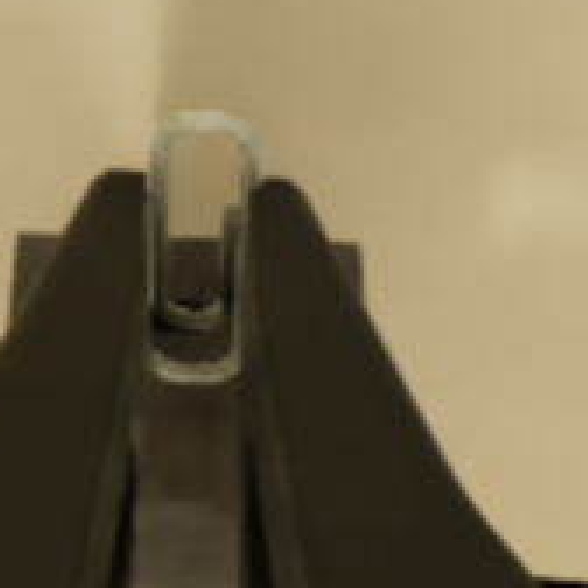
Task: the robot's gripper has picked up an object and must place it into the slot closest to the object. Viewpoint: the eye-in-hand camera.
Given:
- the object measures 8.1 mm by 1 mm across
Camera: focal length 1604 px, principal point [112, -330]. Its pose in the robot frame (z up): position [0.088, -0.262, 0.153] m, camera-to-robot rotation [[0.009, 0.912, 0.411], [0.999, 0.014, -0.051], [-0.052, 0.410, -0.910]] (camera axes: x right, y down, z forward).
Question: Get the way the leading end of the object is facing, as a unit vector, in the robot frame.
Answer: [0.98, -0.01, -0.20]
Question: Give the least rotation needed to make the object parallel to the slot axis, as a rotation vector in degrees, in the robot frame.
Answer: [0, 6, 0]
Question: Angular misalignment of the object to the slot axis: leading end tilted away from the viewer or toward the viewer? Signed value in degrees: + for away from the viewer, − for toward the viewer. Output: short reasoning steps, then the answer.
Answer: Leading end at [191, 379]
20 mm back along its center line: [196, 207]
If it were straight, that would be at [194, 236]
The difference has a component of 29.7 px away from the viewer
At about 14.58 px/mm, that's 29.7 / 14.58 = 2.0 mm
Its back end leans asin(2.0 / 20) = 6° that way, so its leading end points toward the viewer
So: -6
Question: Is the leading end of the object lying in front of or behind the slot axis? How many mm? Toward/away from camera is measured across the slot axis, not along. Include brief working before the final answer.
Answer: Leading end at [191, 379], slot at [142, 314]
Gap along the axis ≈ 3.3 mm
Pushed straight in, it lands at [190, 400]
Its miss has a component of 85.4 px toward the viewer
Scale that way ≈ 13.31 px/mm
Offset = 85.4 / 13.31 = 6.4 mm
So: In front, 6.4 mm
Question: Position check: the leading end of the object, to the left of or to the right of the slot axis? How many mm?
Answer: Right, 3.6 mm
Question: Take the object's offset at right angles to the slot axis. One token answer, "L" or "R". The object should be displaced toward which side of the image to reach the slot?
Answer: L
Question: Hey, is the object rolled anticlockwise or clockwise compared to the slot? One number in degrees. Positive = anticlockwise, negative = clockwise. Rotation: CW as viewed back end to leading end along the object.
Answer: -2
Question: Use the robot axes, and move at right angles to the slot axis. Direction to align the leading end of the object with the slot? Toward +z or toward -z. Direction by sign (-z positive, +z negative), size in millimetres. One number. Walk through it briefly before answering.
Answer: Move to the right ≈ -3.6 mm, along [-0.01, 1.00, -0.02]
Move away from the viewer ≈ 6.4 mm, along [-0.30, -0.03, -0.95]
z: -3.6 × -0.02 + 6.4 × -0.95 = -6.0 mm
So: +6.0
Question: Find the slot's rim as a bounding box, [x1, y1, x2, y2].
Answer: [78, 296, 205, 332]
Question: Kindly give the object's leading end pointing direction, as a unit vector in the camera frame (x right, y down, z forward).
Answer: [0.01, 0.81, 0.59]
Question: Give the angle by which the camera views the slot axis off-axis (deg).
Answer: 26°
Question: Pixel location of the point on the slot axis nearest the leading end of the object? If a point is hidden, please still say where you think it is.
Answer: [141, 292]
